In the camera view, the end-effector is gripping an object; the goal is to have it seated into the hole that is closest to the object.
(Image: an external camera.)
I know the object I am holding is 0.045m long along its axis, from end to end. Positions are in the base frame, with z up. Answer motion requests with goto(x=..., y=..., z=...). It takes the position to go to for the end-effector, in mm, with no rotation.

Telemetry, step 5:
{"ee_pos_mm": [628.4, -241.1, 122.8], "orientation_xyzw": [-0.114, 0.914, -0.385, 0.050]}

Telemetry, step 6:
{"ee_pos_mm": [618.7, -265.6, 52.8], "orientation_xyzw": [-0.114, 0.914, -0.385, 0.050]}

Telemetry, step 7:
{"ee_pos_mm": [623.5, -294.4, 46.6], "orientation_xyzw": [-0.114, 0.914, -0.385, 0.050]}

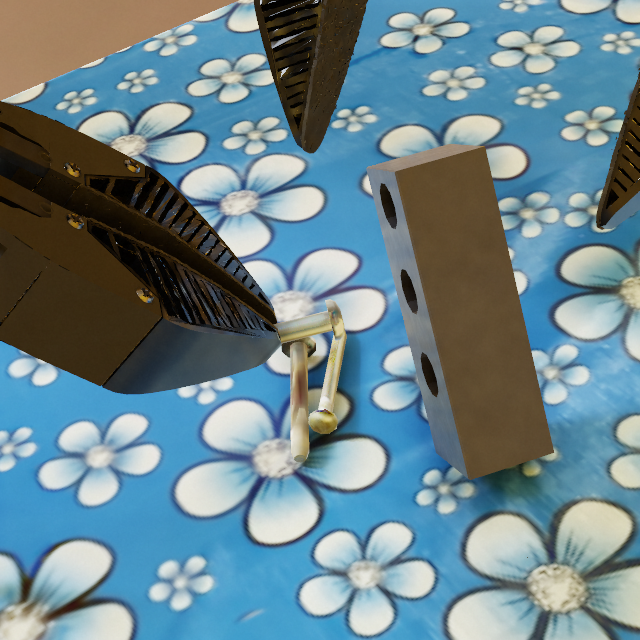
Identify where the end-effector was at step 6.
[618.7, -265.6, 52.8]
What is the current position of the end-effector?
[623.5, -294.4, 46.6]
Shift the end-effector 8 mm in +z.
goto(x=623.5, y=-294.4, z=54.6)
